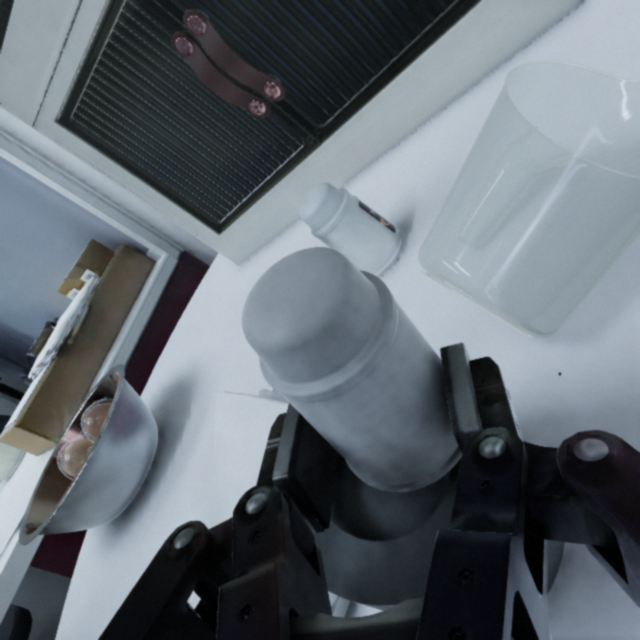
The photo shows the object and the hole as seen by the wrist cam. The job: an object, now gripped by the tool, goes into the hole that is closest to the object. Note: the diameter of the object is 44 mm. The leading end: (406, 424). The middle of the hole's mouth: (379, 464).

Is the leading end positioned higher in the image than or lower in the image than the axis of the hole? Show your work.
Leading end at (406, 424), hole at (379, 464)
Gap along the axis ≈ 2.3 mm
Pushed straight in, it lands at (408, 427)
Its miss has a component of 31.1 px toward the top of the picture
Scale that way ≈ 3.03 px/mm
Offset = 31.1 / 3.03 = 10.3 mm
So: Higher

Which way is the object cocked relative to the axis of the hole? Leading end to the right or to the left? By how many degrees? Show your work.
Leading end at (406, 424)
50 mm back along its center line: (329, 336)
If it were straight, that would be at (339, 349)
The difference has a component of 10.3 px to the left
At about 3.76 px/mm, that's 10.3 / 3.76 = 2.7 mm
Its rear end leans asin(2.7 / 50) = 3° that way, so its leading end points to the right
So: Right, 3°

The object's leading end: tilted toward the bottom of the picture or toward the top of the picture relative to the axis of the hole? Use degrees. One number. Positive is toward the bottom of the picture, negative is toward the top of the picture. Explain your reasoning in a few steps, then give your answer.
Leading end at (406, 424)
50 mm back along its center line: (329, 336)
If it were straight, that would be at (339, 349)
The difference has a component of 15.6 px toward the top of the picture
At about 3.38 px/mm, that's 15.6 / 3.38 = 4.6 mm
Its rear end leans asin(4.6 / 50) = 5° that way, so its leading end points toward the bottom of the picture
So: 5

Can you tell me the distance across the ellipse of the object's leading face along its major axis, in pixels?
140 px

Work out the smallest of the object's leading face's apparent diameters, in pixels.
119 px

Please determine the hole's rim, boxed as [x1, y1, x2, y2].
[315, 398, 450, 540]

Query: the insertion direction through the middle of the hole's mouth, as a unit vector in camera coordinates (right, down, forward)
[0.45, 0.52, 0.73]

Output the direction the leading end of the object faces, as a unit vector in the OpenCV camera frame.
[0.50, 0.58, 0.65]
